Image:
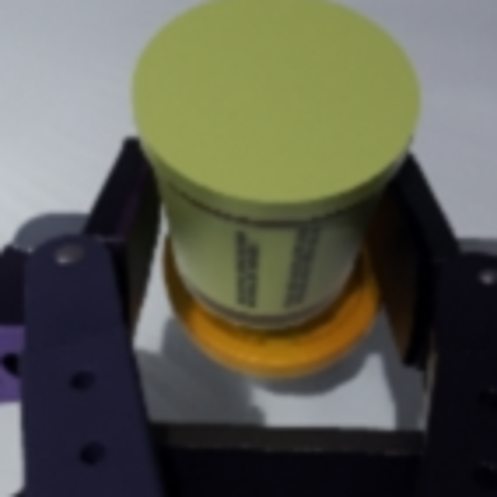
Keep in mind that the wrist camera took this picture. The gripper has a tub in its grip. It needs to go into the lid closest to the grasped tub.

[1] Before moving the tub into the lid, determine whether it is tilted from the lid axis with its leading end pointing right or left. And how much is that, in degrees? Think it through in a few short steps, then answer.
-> Leading end at x=262, y=246
50 mm back along its center line: x=271, y=88
If it were straight, that would be at x=266, y=95
The difference has a component of 5.1 px right
At about 6.22 px/mm, that's 5.1 / 6.22 = 0.8 mm
Its top leans asin(0.8 / 50) = 1° that way, so its leading end points left
So: left, 1°
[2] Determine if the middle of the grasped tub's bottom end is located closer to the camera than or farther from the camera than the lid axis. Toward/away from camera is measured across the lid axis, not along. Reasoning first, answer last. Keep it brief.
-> Leading end at x=262, y=246, lid at x=274, y=252
Gap along the axis ≈ 8.2 mm
Pushed straight in, it lands at x=262, y=264
Its miss has a component of 13.2 px closer to the camera
Scale that way ≈ 4.09 px/mm
Offset = 13.2 / 4.09 = 3.2 mm
So: closer
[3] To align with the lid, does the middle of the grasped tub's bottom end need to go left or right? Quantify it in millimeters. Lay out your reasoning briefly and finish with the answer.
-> Leading end at x=262, y=246, lid at x=274, y=252
Gap along the axis ≈ 8.2 mm
Pushed straight in, it lands at x=262, y=264
Its miss has a component of 11.3 px left
Scale that way ≈ 4.51 px/mm
Offset = 11.3 / 4.51 = 2.5 mm
So: right, 2.5 mm
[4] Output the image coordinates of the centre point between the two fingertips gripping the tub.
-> x=264, y=184
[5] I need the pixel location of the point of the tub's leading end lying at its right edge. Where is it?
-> x=351, y=252
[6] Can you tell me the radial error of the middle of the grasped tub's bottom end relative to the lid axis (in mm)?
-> 4.1 mm
